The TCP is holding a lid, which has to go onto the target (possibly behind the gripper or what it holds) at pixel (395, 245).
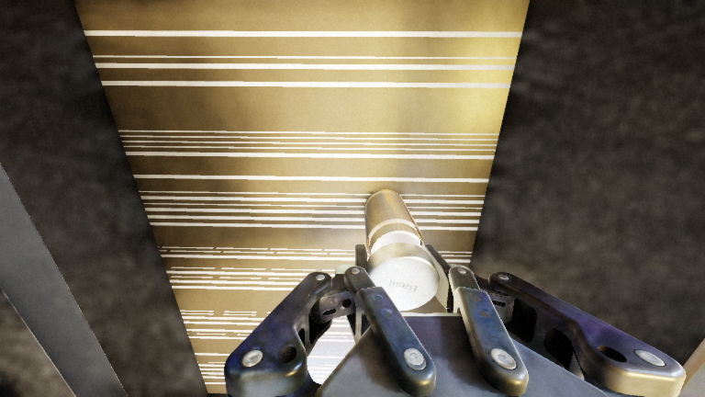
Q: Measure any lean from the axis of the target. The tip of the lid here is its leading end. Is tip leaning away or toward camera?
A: toward

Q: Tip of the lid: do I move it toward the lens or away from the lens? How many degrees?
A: Away from the lens, 5°

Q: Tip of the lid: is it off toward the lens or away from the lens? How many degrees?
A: Toward the lens, 5°

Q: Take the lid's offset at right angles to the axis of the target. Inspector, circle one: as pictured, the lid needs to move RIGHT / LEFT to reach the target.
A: Right

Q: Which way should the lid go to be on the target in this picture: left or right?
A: right
